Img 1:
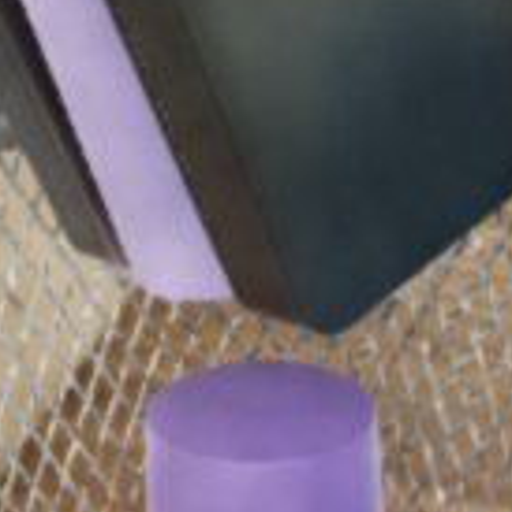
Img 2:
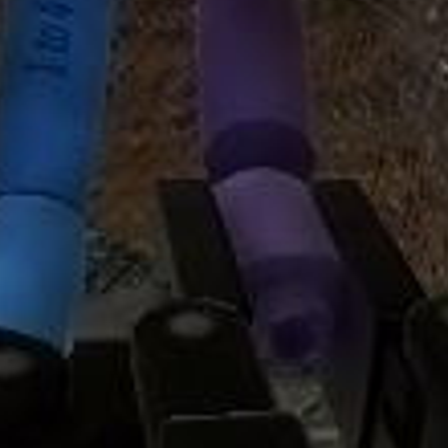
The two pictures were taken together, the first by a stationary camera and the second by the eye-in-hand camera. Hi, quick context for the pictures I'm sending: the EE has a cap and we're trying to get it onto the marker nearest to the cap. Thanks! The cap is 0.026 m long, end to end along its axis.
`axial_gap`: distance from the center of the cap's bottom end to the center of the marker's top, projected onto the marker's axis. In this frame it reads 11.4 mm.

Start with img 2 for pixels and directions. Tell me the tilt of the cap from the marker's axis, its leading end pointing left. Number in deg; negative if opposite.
9

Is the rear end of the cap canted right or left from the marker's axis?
Right

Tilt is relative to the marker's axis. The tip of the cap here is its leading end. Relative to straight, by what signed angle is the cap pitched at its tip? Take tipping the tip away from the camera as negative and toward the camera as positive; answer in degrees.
-10°

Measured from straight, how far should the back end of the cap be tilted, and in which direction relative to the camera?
10°, away from the camera
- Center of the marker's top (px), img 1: (260, 406)
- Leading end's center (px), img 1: (257, 247)
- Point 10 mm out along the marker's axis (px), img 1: (257, 265)
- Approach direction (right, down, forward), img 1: [0.05, 0.82, 0.57]
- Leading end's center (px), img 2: (256, 217)
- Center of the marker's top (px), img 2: (259, 162)
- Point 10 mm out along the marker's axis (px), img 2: (260, 212)
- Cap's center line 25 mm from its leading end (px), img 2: (292, 333)
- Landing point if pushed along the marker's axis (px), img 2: (256, 160)
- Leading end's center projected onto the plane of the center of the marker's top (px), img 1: (260, 410)

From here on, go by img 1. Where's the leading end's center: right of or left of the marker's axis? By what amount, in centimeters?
0.0 cm
